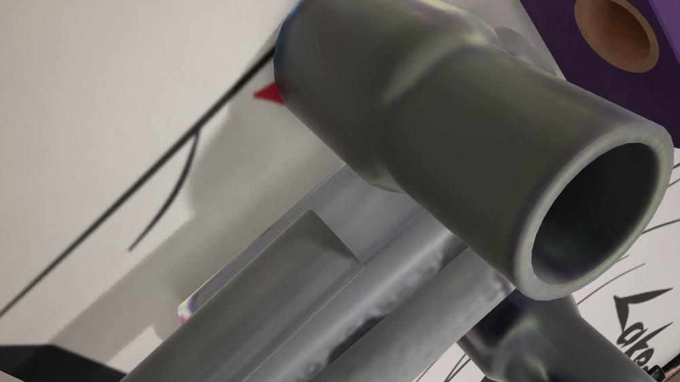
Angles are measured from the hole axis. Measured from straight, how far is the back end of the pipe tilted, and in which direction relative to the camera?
2°, toward the camera
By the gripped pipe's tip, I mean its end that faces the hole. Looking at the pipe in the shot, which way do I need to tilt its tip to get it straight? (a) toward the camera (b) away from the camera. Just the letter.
a
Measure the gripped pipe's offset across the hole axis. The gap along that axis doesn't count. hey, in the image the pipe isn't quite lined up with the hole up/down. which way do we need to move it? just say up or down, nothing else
down
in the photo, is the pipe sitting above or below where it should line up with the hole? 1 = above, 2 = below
1
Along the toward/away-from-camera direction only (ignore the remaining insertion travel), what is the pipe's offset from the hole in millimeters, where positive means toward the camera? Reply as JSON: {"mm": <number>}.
{"mm": 3.8}
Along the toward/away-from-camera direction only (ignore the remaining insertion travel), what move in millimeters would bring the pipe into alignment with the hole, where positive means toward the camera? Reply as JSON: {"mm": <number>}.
{"mm": -3.8}
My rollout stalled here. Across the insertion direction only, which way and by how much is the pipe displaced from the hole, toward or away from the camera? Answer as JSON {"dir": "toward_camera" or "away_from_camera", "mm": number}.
{"dir": "toward_camera", "mm": 3.8}
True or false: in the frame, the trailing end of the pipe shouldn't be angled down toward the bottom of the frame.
True
